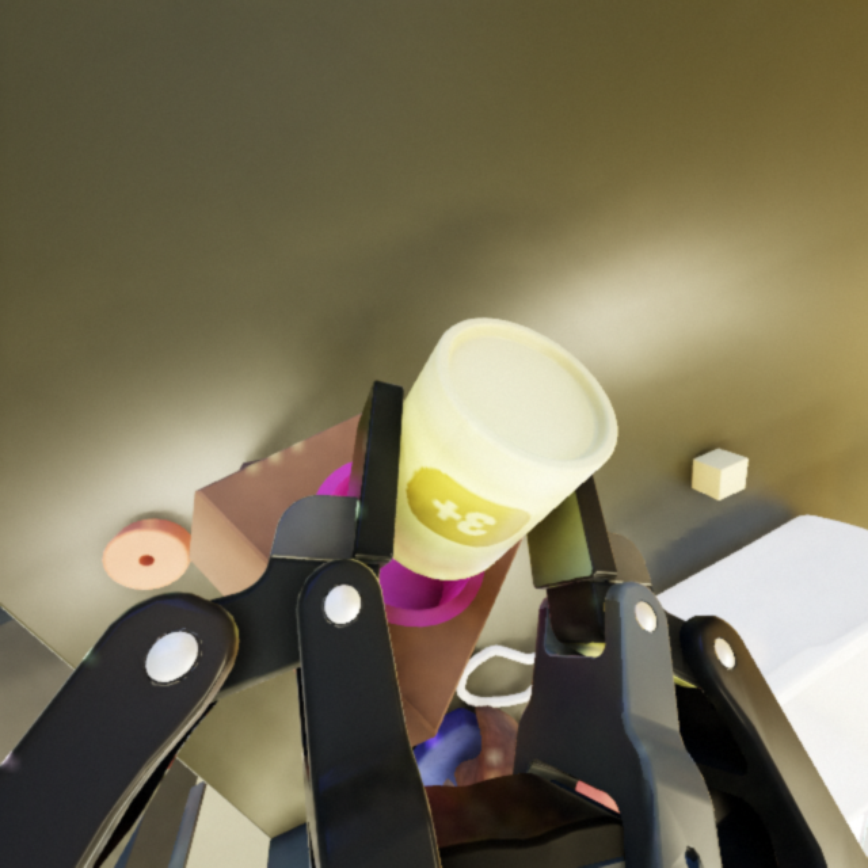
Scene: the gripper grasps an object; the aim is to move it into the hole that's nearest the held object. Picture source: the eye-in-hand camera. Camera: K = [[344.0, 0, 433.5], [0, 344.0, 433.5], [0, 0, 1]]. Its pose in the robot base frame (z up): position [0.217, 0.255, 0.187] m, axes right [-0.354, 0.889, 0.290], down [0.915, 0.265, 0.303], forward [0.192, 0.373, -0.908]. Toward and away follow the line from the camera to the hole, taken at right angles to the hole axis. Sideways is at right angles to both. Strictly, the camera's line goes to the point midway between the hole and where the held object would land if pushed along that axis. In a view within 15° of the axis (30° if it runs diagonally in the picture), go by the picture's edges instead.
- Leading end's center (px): [441, 496]
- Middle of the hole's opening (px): [405, 526]
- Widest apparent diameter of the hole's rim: 162 px
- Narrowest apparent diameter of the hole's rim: 128 px
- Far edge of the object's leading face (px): [475, 449]
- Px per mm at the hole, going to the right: 3.2
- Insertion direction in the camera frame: [-0.44, 0.70, 0.56]
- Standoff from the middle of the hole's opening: 17.2 mm
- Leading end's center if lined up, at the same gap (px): [429, 494]
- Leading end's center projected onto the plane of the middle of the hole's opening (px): [416, 528]
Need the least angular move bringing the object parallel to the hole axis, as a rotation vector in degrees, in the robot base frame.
[-3, -12, -7]
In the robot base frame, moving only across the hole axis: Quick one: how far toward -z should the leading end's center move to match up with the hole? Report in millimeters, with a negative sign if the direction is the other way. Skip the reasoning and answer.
-0.3
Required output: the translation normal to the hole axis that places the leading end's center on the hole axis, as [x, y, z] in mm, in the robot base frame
[0.2, -4.0, 0.3]
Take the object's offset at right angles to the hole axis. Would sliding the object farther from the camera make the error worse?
Yes
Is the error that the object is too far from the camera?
Yes
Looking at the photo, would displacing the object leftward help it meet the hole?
Yes
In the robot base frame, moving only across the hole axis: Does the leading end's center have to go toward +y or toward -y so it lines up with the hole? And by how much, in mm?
-y, 4.0 mm
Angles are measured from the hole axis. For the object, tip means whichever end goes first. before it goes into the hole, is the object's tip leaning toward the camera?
no
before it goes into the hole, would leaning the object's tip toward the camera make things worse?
no
